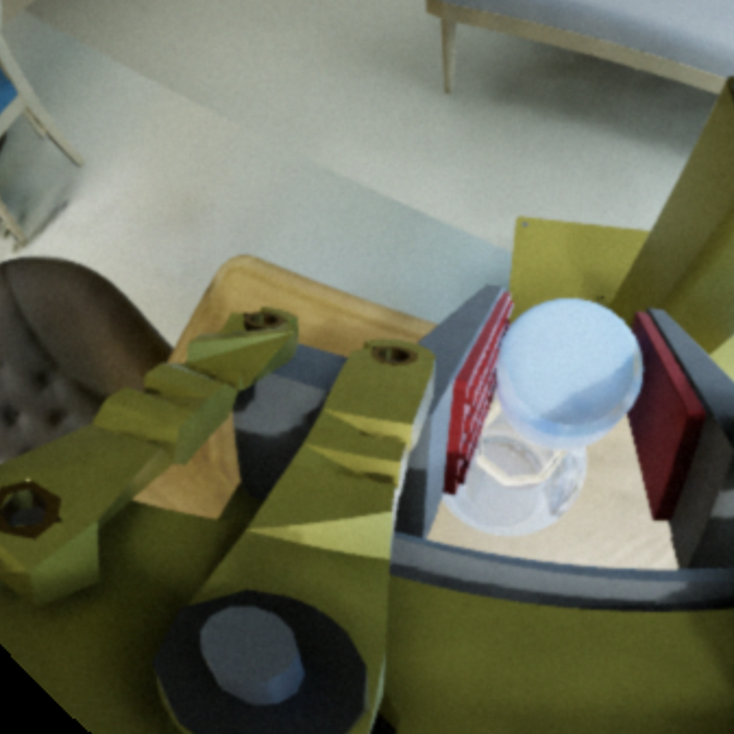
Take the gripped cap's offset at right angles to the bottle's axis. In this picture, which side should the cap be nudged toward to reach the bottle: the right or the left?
It should be nudged toward the left.
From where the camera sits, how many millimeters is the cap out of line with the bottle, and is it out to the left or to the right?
8.4 mm, to the right
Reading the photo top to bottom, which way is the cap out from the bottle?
Toward the top
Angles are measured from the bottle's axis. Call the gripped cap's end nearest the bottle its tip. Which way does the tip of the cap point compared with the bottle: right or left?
Right
